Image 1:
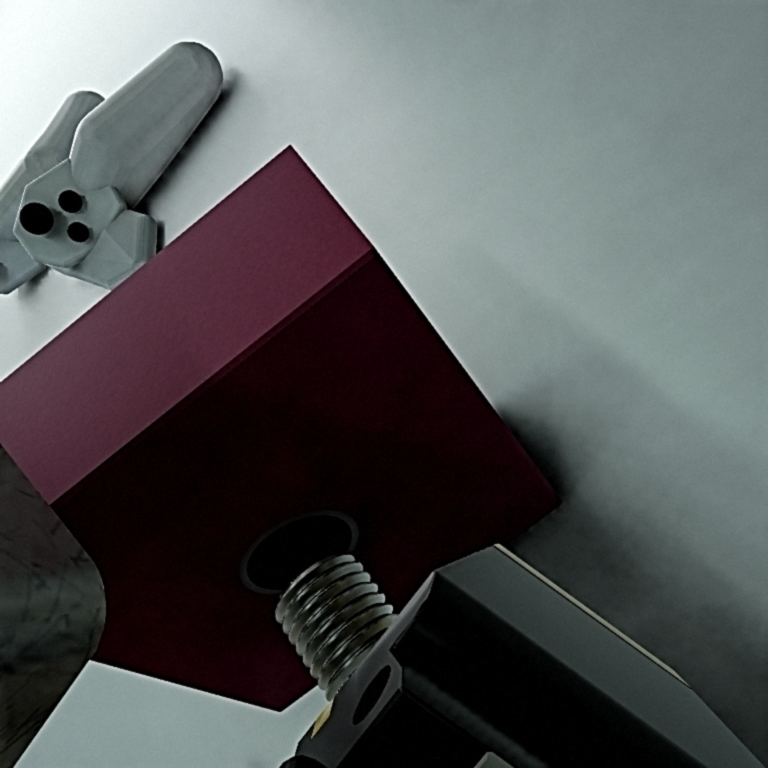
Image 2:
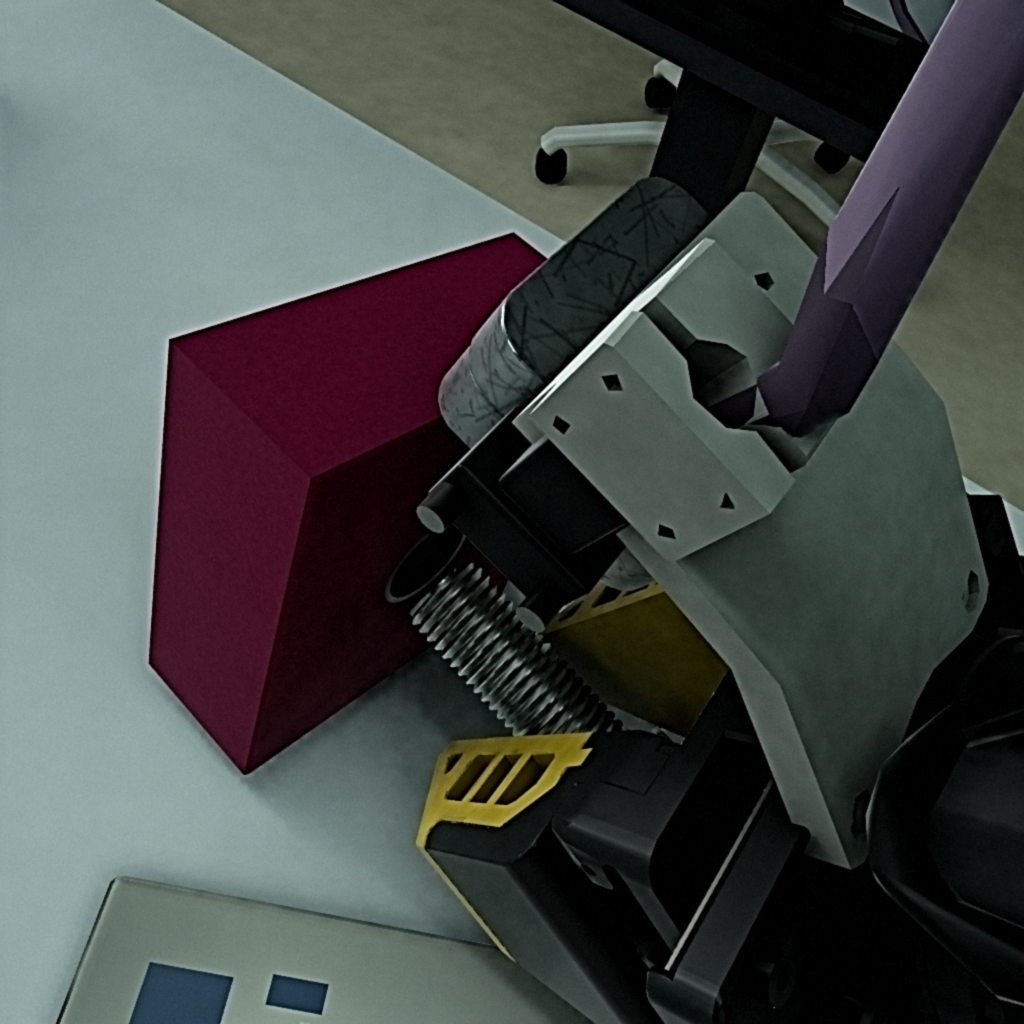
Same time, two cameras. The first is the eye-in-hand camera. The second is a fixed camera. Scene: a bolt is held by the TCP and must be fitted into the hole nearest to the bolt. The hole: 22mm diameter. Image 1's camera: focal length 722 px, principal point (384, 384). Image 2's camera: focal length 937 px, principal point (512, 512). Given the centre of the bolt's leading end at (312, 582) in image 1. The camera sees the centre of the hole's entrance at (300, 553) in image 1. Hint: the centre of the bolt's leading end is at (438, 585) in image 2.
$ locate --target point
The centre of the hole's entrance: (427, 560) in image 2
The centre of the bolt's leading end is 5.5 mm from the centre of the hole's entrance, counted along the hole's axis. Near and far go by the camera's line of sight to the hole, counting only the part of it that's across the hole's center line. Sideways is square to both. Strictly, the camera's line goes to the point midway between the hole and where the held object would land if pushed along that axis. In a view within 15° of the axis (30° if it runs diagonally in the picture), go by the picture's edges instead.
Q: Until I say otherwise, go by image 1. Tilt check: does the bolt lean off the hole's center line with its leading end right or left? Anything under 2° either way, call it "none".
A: left
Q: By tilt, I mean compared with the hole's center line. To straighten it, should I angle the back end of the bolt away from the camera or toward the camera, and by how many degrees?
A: Toward the camera, 11 degrees
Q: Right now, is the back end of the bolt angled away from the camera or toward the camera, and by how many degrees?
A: Away from the camera, 11 degrees
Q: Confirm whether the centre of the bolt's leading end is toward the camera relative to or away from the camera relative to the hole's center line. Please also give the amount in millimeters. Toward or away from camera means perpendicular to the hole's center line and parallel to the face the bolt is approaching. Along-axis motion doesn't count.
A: away, 3 mm
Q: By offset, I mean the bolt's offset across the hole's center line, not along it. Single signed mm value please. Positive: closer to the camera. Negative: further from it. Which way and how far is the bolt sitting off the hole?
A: -3
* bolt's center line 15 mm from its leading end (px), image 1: (355, 646)
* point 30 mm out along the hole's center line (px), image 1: (359, 690)
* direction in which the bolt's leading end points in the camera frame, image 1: [-0.59, -0.65, 0.48]
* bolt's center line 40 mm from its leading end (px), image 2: (563, 722)
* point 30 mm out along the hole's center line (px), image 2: (524, 653)
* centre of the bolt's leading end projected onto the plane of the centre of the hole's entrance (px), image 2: (421, 569)
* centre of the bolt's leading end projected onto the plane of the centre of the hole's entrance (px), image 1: (303, 560)
